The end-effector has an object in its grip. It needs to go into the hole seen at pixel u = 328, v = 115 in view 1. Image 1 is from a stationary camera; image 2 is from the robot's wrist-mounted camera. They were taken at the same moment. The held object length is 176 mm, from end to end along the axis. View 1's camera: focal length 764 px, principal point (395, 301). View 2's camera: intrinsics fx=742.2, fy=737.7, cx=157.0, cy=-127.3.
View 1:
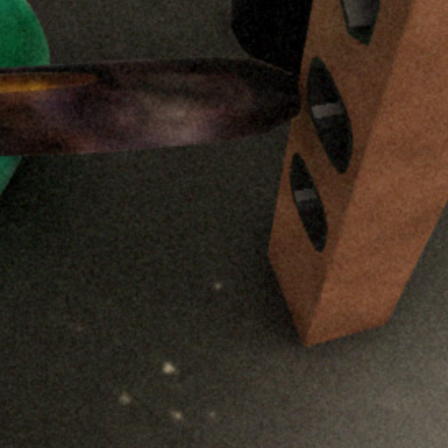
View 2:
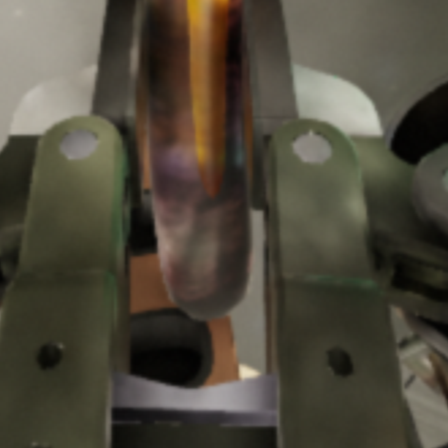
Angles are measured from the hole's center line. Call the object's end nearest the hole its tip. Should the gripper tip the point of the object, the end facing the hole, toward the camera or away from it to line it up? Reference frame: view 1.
Away from it
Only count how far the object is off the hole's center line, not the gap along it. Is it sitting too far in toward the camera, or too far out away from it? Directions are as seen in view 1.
Too far out away from it
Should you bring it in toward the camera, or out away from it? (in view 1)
In toward the camera
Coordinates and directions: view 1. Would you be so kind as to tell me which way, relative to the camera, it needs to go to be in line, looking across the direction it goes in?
Toward the camera
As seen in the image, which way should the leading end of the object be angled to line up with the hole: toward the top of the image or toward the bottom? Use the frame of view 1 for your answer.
top
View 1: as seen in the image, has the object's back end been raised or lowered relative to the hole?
it's been raised.
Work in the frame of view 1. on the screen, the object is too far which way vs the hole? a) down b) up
b
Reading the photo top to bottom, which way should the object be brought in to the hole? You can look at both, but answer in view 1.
Toward the bottom
